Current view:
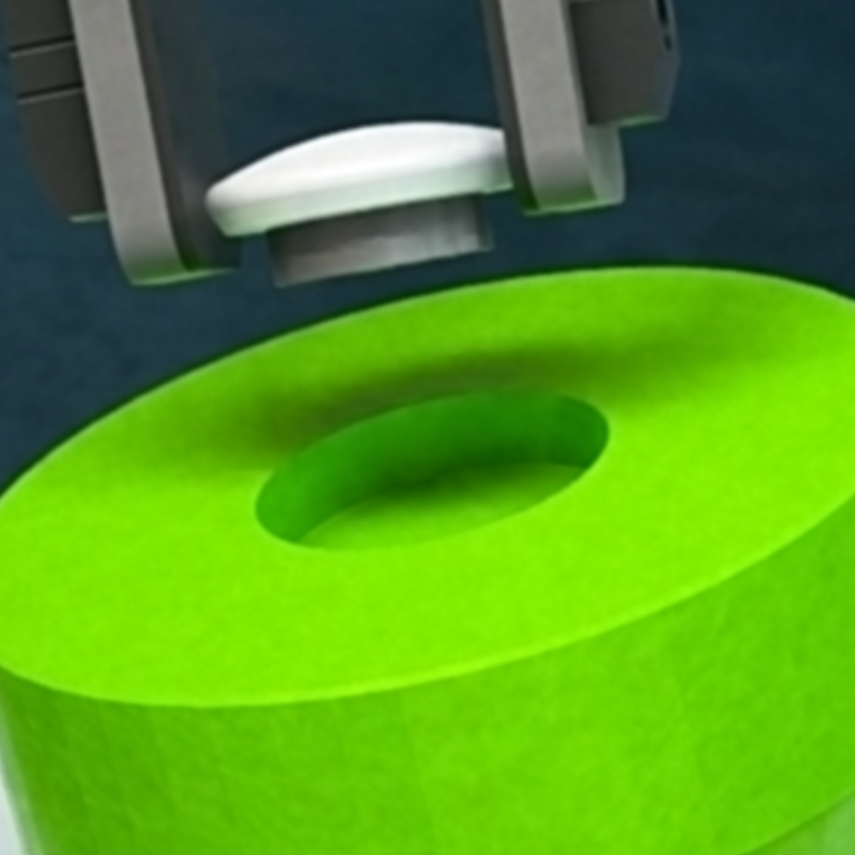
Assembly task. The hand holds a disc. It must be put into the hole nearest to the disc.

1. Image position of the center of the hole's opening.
[432, 468]
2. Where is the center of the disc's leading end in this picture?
[384, 267]
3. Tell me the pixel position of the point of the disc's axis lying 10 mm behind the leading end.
[364, 153]
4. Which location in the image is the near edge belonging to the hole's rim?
[449, 536]
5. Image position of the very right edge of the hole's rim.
[608, 424]
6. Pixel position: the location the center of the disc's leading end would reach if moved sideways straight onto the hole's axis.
[380, 266]
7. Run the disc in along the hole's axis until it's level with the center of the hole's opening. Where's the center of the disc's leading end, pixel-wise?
[436, 470]
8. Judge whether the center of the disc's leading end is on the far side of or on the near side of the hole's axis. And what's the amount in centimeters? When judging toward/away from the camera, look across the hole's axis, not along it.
0.05 cm to the near side
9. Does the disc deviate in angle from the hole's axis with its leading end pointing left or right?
Left
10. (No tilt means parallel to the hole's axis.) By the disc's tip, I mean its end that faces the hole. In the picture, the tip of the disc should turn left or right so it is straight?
right
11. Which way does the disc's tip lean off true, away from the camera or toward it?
Toward
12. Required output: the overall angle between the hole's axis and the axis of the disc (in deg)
21.2
